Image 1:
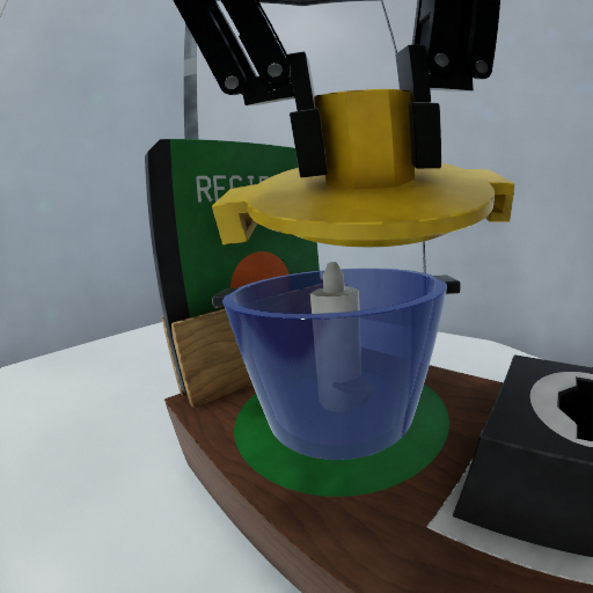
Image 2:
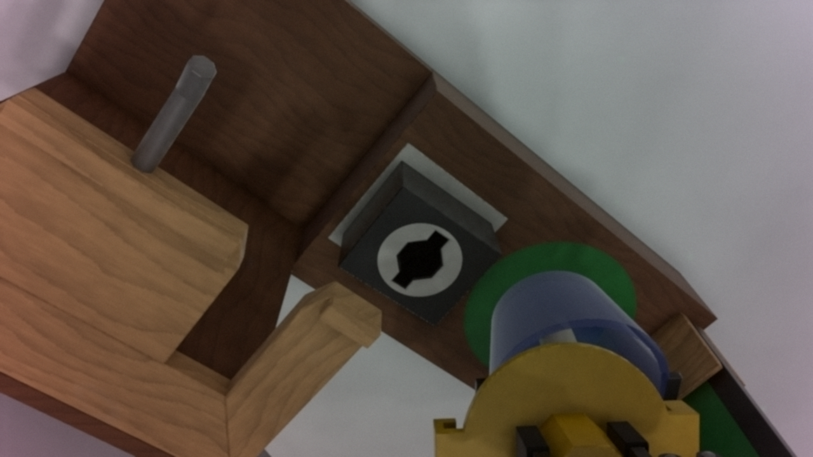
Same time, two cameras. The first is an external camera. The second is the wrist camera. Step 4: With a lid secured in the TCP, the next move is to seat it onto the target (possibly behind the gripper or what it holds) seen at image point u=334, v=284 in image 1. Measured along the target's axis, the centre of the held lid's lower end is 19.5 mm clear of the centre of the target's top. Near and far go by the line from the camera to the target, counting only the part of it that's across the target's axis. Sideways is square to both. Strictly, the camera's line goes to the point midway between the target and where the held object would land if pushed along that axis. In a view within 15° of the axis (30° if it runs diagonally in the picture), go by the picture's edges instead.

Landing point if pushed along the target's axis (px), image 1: x=375, y=282
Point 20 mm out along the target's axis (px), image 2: x=594, y=433
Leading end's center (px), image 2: x=557, y=433
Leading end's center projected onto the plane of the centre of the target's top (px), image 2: x=545, y=393
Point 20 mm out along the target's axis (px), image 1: x=329, y=218
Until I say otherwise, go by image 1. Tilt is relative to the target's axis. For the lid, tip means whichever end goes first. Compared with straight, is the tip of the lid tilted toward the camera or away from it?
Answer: The tip is tilted 23° away from the camera.
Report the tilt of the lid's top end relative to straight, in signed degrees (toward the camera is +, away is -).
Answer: +23°
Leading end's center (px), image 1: x=371, y=217
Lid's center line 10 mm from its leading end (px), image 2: x=566, y=446
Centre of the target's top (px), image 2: x=578, y=392
